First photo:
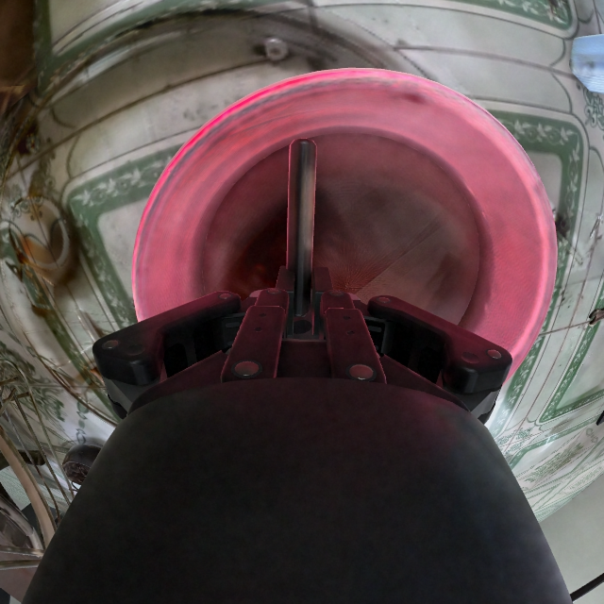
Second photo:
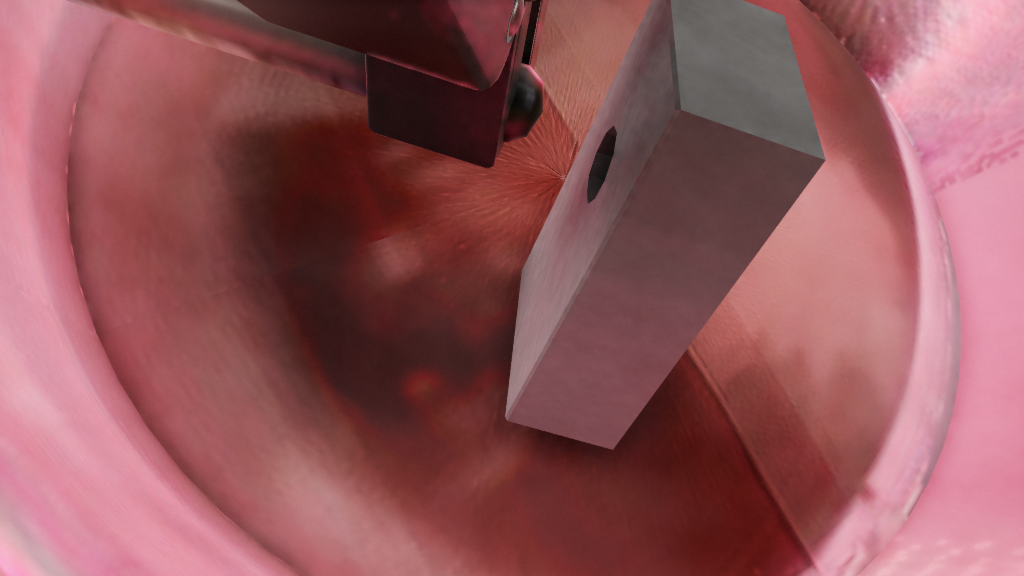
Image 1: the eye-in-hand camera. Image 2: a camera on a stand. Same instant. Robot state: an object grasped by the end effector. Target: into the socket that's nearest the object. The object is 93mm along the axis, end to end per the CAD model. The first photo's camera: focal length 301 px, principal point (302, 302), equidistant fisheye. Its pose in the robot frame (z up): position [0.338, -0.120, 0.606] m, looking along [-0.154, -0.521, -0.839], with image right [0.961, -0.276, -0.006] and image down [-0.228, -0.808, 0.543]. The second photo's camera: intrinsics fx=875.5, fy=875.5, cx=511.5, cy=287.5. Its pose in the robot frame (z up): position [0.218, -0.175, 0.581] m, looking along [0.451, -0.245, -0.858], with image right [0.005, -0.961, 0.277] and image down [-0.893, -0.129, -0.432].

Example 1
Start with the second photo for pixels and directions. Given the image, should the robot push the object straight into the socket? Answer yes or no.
No. Tilt the object's rear end 13° toward the viewer, pivoting on its leading end. Shift the object 5.3 mm toward the bottom of the picture and 6.0 mm away from the viewer. Then slide it straight in.
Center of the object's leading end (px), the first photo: (297, 316)
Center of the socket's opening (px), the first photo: (300, 326)
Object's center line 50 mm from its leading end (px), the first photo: (300, 224)
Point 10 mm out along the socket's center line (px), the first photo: (298, 312)
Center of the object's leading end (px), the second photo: (542, 112)
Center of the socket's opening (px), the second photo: (600, 164)
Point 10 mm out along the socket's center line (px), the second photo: (546, 147)
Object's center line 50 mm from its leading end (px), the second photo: (258, 21)
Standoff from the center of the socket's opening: 13.4 mm
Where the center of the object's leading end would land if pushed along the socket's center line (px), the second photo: (618, 137)
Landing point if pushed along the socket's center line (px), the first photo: (300, 335)
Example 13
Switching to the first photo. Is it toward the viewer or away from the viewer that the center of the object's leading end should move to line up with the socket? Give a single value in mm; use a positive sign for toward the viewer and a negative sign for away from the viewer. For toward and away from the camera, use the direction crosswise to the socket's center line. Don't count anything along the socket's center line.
-8.0
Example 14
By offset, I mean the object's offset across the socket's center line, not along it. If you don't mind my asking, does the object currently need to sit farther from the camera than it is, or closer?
farther
